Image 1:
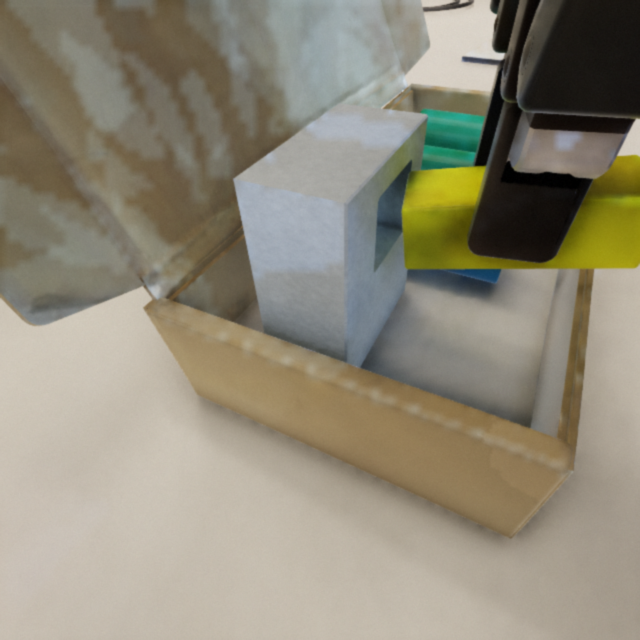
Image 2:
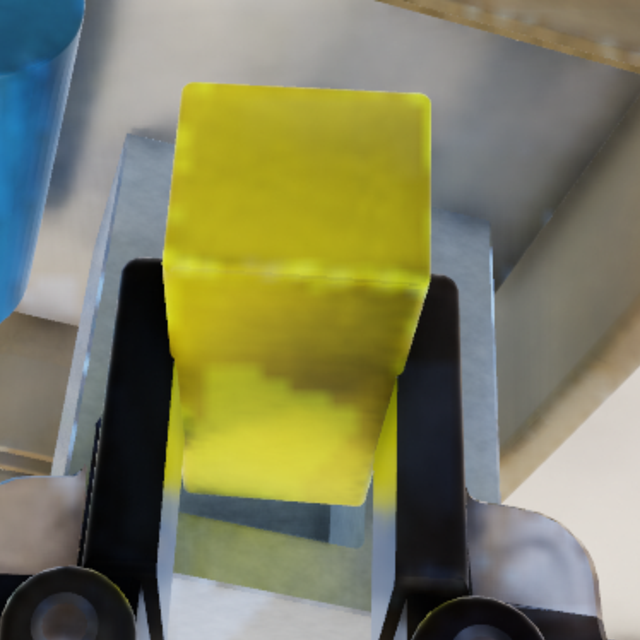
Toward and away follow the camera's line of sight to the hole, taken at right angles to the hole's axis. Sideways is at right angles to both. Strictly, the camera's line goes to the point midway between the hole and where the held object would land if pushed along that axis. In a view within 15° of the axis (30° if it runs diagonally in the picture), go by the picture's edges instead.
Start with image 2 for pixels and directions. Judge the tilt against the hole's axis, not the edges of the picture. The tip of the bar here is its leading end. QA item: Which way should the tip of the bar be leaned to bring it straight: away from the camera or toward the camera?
The tip should be leaned 13° toward the camera.
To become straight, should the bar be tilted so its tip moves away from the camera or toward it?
It should be tilted so its tip moves toward the camera.
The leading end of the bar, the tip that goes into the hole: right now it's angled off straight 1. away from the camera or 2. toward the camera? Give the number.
1
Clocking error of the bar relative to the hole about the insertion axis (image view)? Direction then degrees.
CCW 2 deg
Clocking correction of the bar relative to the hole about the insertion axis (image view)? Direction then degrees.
CW 2 deg
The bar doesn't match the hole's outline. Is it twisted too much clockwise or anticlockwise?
anticlockwise
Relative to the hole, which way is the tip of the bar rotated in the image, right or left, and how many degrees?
Right, 10 degrees
